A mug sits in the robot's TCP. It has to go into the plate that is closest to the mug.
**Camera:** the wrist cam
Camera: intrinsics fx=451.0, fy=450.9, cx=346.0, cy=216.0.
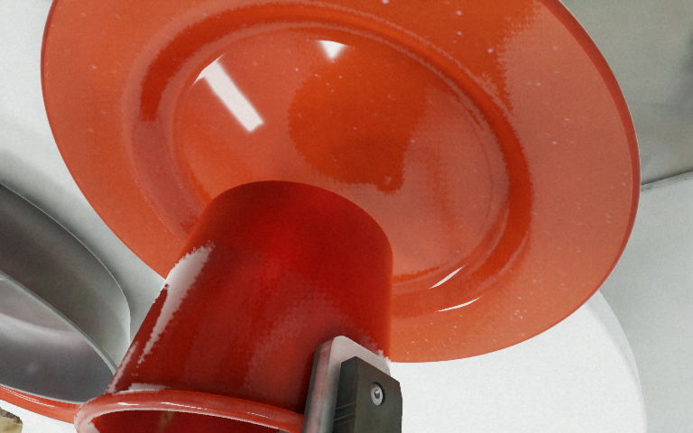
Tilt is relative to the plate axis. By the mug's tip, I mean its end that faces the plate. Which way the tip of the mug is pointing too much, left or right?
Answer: It points too much to the left.

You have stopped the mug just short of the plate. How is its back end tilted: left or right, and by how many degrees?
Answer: Right, 6°

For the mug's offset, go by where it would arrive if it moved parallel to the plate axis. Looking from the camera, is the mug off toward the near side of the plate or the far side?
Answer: Near side

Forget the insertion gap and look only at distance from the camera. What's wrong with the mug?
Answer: Too close to the camera.
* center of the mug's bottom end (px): (296, 248)
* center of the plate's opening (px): (313, 223)
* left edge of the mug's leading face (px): (202, 220)
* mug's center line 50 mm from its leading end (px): (265, 363)
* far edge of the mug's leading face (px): (278, 295)
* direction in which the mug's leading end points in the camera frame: [0.13, -0.72, 0.68]
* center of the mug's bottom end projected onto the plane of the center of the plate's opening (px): (313, 206)
